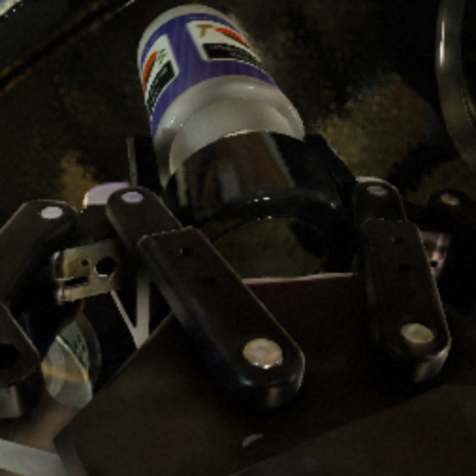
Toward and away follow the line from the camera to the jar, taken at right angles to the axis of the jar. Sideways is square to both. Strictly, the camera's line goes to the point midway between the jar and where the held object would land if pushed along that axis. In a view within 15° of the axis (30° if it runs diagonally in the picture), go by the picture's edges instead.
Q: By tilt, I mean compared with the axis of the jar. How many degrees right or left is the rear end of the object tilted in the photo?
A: 3° left.

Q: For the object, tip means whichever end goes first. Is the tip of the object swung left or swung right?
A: It's swung right.

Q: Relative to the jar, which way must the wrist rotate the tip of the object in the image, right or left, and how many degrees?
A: Left, 3 degrees

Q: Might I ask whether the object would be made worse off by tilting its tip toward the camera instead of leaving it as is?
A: Yes

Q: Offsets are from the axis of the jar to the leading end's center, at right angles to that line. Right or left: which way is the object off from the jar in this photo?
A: It's off to the left.

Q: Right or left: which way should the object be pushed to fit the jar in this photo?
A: It should be pushed to the right.

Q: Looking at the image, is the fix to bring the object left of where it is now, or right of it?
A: The fix is to bring it right.

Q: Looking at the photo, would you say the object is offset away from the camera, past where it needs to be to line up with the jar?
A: No

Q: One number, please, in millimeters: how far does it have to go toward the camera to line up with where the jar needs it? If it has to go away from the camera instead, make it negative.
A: -3 mm

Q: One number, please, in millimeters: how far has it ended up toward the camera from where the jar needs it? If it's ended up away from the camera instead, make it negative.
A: +3 mm
